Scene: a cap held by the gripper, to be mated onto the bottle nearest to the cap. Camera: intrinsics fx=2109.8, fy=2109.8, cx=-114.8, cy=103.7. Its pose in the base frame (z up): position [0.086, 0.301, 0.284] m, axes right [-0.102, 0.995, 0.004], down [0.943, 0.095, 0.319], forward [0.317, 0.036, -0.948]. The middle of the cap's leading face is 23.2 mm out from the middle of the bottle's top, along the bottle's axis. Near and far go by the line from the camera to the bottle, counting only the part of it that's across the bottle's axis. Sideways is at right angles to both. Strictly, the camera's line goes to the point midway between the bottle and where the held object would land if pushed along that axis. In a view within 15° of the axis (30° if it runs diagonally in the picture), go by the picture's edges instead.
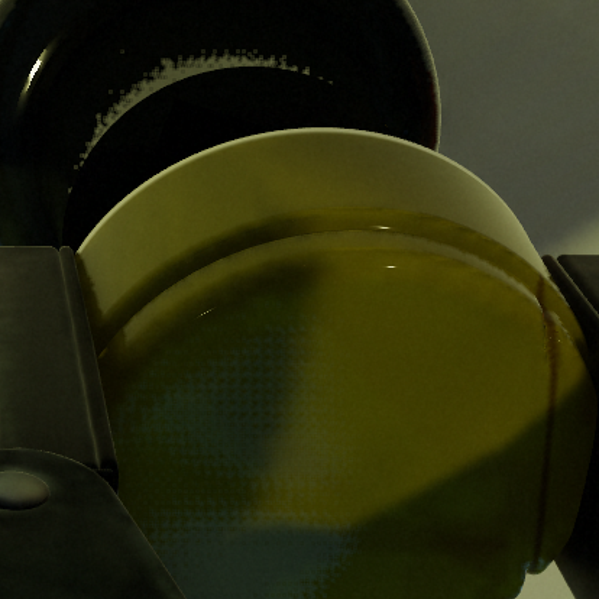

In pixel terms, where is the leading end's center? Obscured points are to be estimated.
(294,342)
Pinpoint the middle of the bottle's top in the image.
(241,236)
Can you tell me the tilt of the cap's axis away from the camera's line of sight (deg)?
38°
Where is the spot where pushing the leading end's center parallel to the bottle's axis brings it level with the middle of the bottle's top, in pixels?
(246,232)
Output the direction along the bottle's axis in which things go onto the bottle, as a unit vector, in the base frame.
[0.00, 0.00, -1.00]
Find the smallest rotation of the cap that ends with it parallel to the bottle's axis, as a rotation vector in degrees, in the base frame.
[1, -11, 0]
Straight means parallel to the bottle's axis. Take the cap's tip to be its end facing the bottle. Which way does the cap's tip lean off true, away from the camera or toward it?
Toward
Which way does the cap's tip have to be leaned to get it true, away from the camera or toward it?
Away
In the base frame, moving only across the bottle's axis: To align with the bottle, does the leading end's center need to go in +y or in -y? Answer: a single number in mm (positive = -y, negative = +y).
0
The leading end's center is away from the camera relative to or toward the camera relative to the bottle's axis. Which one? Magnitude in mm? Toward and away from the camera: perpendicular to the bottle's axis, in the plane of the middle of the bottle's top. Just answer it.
0 mm
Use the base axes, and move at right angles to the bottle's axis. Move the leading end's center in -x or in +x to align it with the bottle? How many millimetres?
0 mm
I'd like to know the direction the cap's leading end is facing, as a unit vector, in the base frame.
[-0.19, -0.03, -0.98]
